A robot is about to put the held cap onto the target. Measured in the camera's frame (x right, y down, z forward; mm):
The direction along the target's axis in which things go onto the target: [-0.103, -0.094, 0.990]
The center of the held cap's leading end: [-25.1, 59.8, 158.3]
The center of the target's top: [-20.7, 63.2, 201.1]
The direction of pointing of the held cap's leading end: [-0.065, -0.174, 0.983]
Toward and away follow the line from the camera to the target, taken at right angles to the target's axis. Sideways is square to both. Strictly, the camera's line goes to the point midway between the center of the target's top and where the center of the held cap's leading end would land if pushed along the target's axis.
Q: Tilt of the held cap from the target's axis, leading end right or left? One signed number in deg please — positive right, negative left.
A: 2
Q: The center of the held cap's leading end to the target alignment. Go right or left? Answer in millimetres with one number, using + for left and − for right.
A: -9
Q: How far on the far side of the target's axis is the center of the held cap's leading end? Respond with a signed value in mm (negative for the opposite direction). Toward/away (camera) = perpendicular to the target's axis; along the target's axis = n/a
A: -7
